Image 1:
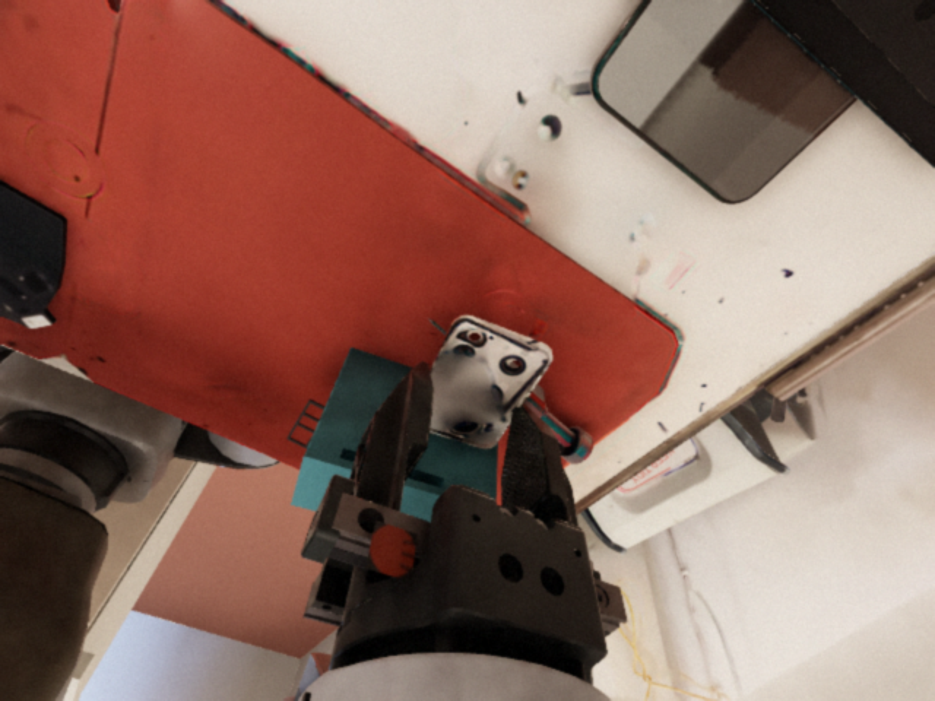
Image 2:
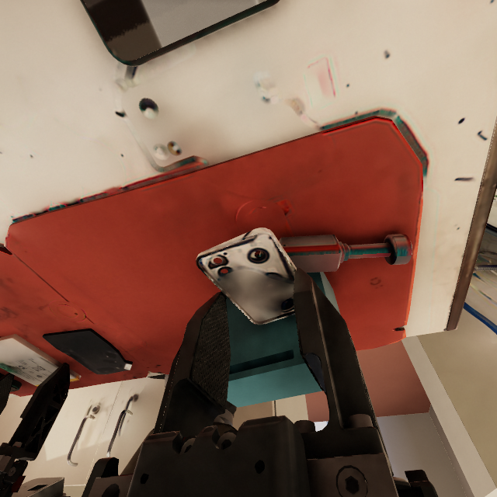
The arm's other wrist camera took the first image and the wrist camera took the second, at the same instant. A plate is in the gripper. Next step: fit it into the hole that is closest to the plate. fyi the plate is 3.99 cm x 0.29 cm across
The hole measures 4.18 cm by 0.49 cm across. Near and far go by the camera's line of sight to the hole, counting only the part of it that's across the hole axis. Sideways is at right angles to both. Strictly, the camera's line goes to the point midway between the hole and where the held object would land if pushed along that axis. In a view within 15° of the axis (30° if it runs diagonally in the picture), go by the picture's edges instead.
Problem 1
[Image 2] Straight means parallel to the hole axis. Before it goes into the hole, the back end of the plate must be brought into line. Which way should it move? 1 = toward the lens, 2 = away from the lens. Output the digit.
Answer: 2
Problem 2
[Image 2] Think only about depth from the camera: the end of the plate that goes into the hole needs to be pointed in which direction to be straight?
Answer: Toward the camera
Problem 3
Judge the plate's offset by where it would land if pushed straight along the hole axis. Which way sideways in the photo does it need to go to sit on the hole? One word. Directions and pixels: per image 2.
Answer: left
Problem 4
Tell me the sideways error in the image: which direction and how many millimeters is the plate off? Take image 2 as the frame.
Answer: Right, 29 mm
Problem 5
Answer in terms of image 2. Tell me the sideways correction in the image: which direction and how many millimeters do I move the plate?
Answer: Left, 29 mm
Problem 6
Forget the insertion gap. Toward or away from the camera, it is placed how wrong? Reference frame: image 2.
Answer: Too far away from the camera
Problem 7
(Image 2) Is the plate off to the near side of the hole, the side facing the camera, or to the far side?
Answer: far
